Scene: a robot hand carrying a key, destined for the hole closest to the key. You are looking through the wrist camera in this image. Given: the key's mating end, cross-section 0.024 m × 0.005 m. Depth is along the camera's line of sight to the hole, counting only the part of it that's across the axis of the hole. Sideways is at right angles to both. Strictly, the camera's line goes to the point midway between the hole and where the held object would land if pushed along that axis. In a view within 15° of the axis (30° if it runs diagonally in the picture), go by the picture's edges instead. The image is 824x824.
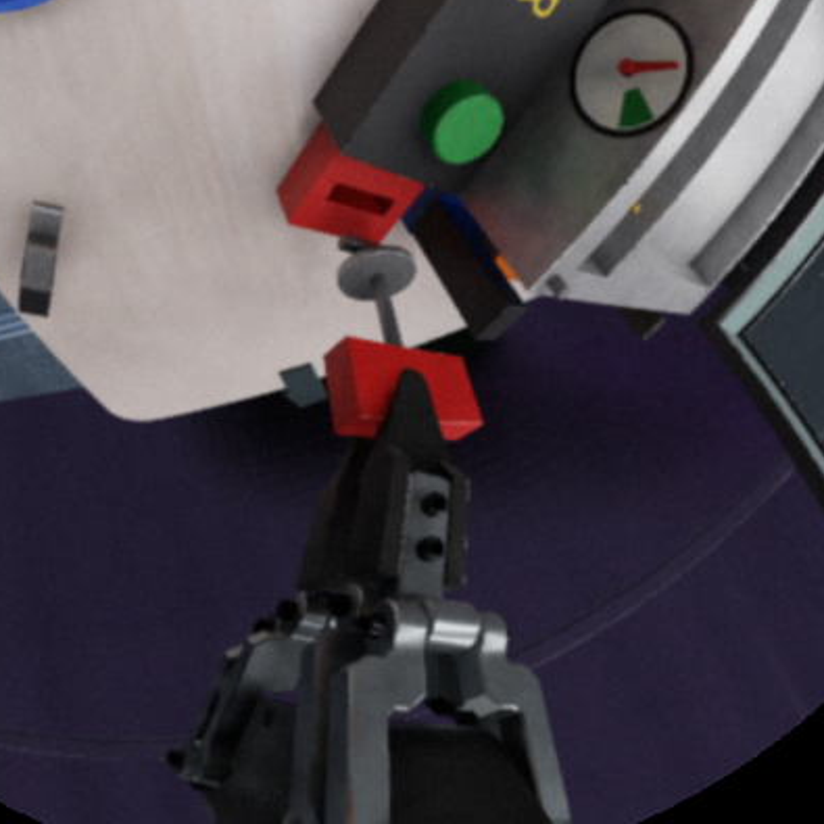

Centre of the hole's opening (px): (362, 200)
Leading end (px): (369, 243)
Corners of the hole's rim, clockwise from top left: (337, 183), (395, 201), (383, 216), (325, 200)
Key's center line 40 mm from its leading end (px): (393, 344)
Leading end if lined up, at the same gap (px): (377, 229)
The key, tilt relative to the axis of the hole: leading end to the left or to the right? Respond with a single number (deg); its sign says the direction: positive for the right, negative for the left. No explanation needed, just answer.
10
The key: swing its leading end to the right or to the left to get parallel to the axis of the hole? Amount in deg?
Left, 10°
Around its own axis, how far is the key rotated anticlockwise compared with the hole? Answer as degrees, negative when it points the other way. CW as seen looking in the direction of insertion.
1
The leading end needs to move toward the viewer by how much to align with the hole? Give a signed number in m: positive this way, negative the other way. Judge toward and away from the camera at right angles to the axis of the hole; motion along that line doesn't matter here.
0.0050
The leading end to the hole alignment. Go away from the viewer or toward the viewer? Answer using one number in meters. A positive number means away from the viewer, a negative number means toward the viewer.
-0.0050
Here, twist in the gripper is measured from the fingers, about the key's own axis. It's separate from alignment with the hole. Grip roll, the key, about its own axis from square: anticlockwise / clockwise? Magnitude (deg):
Clockwise, 6°
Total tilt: 10°
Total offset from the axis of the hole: 0.0068 m
